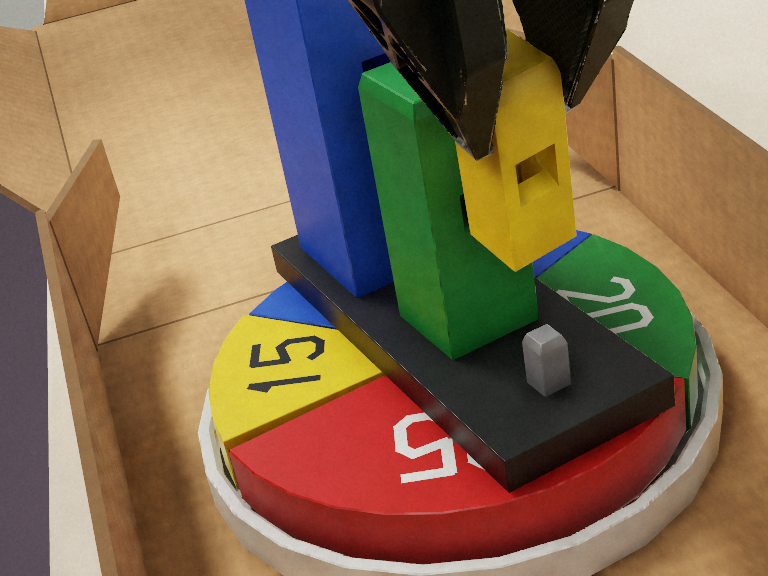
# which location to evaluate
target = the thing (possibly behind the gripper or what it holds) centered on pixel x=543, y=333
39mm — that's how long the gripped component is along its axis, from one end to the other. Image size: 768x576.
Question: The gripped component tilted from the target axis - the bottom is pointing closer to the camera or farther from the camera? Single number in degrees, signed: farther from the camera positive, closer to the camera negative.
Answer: 10.3
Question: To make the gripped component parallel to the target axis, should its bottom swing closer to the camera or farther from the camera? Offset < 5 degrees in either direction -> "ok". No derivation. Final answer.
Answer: closer
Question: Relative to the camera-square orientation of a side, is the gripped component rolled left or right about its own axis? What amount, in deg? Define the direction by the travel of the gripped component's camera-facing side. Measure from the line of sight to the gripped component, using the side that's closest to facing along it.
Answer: 31.9 degrees right
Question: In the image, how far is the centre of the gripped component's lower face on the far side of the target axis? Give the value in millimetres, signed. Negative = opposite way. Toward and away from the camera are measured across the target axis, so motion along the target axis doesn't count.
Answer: -2
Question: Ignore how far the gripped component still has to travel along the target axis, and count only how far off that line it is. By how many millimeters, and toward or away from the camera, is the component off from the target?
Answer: 2 mm toward the camera.
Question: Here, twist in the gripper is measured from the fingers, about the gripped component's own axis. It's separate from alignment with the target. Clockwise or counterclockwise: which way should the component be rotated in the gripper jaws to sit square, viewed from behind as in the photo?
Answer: Clockwise
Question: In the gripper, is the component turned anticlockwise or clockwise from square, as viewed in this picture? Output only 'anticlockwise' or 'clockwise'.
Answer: anticlockwise
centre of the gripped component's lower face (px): (523, 235)
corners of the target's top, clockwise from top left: (522, 332), (547, 321), (564, 334), (539, 346)
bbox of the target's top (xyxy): [522, 321, 564, 346]
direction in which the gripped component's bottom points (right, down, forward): [0.17, 0.71, 0.68]
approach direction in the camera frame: [0.16, 0.83, 0.54]
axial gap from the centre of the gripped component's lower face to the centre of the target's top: 24 mm
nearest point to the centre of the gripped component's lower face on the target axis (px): (531, 229)
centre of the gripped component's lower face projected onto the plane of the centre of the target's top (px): (535, 340)
